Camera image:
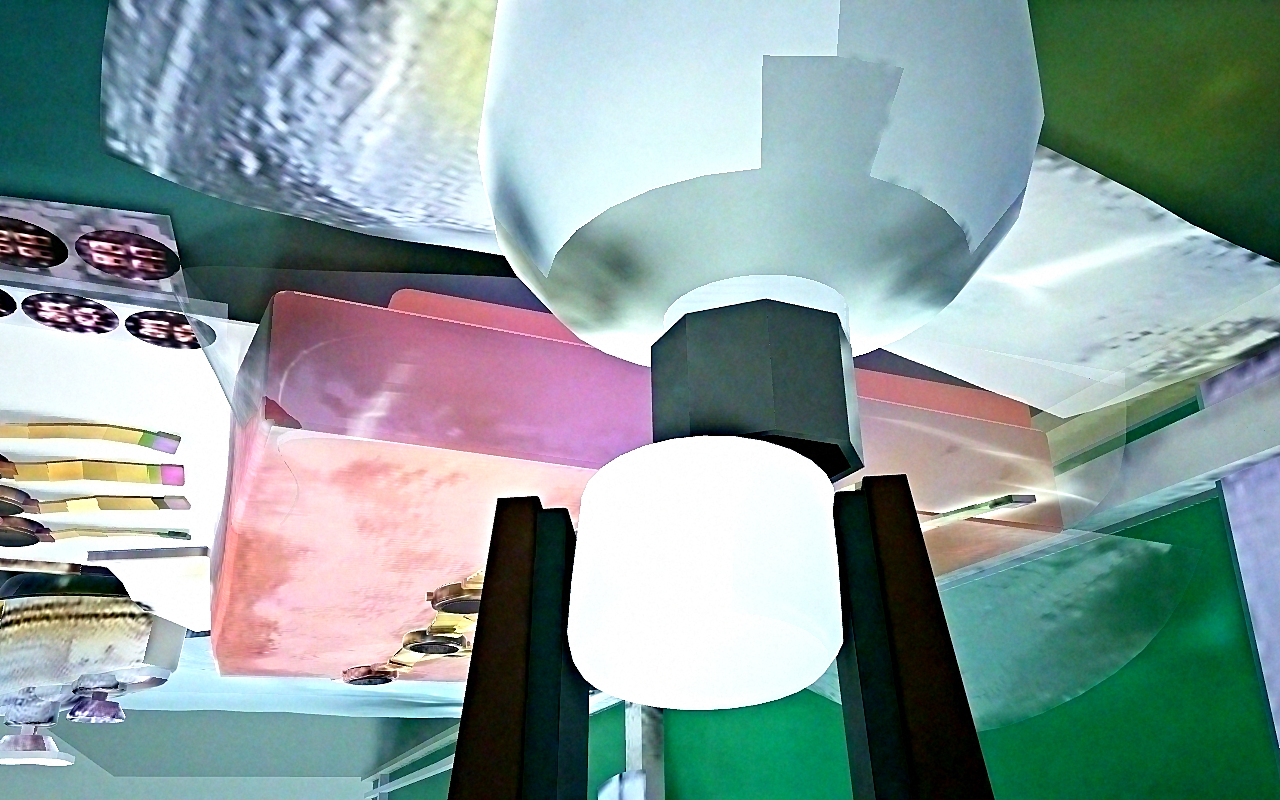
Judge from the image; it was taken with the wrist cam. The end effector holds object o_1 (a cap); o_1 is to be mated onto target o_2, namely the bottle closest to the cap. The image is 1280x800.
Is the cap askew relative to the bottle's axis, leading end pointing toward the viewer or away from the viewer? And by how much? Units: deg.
Away, 14°

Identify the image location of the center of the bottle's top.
[760, 467]

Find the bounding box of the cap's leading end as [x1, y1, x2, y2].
[581, 435, 834, 565]

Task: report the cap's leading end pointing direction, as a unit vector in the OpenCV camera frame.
[0.00, -0.81, 0.59]

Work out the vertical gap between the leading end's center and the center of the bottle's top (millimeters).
4.1 mm

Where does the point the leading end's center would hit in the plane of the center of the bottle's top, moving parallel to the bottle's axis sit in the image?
[705, 471]
